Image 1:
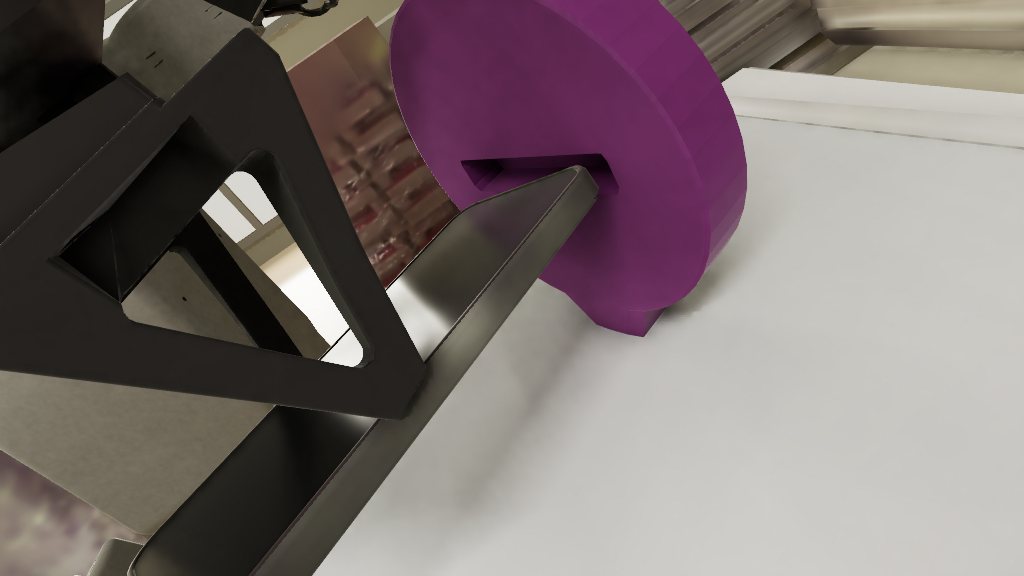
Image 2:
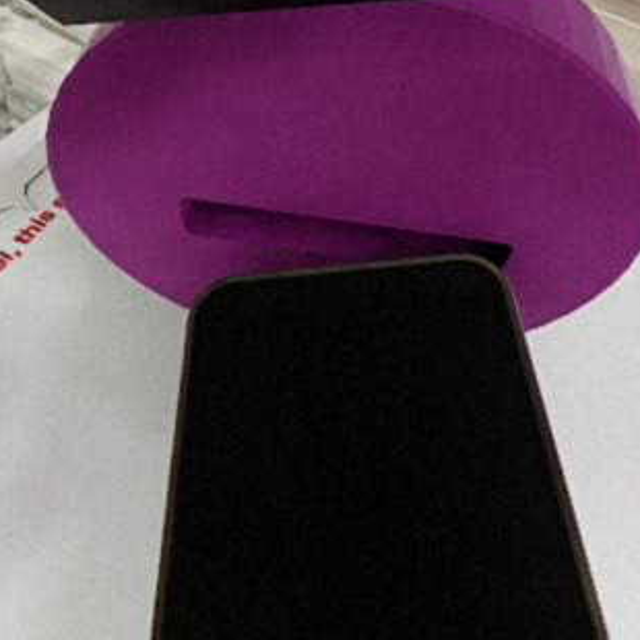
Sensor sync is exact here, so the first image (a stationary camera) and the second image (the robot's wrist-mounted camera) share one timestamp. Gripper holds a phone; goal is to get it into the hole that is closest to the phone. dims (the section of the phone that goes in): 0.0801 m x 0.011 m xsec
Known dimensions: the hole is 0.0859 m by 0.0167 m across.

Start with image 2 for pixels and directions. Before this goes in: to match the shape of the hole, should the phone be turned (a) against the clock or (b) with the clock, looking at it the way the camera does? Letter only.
b
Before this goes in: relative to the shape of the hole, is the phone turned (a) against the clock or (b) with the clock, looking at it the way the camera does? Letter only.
a
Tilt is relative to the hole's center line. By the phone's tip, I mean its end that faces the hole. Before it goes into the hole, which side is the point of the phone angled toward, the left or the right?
It's angled toward the left.
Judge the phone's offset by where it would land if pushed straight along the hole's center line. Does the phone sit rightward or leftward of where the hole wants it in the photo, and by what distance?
Rightward, 1 mm
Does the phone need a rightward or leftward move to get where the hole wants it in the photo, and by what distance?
Leftward, 1 mm
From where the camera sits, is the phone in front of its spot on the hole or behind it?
behind
